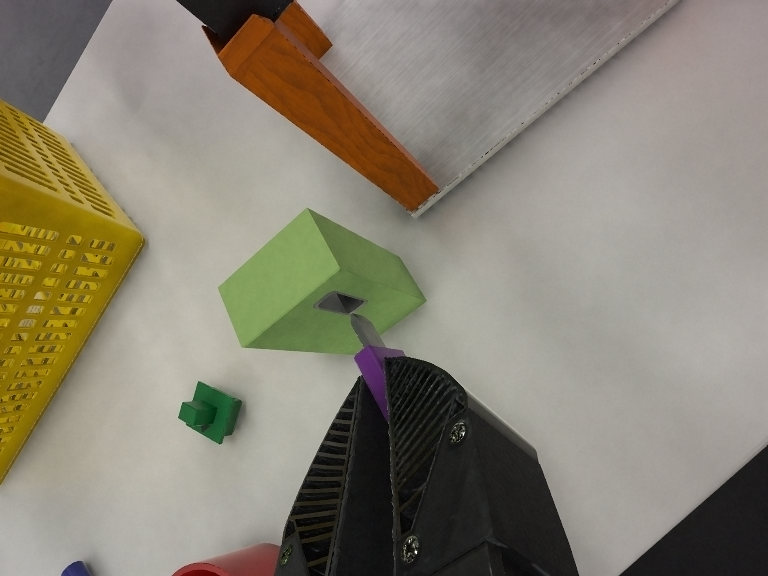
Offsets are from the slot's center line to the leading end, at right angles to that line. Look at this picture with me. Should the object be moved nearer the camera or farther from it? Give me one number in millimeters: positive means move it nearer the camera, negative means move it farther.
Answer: -3.7 mm

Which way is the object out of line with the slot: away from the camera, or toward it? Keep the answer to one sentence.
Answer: It is out of line toward the camera.

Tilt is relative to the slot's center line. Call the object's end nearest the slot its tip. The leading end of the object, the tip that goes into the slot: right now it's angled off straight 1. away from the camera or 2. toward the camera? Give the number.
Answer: 1

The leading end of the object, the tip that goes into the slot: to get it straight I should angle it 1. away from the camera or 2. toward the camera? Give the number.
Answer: 2

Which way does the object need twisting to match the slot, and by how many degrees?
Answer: Clockwise, 3°

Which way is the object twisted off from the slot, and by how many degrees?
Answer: Counterclockwise, 3°

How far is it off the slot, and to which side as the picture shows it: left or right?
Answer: 3.1 mm to the right

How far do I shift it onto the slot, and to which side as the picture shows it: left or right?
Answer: 3.1 mm to the left
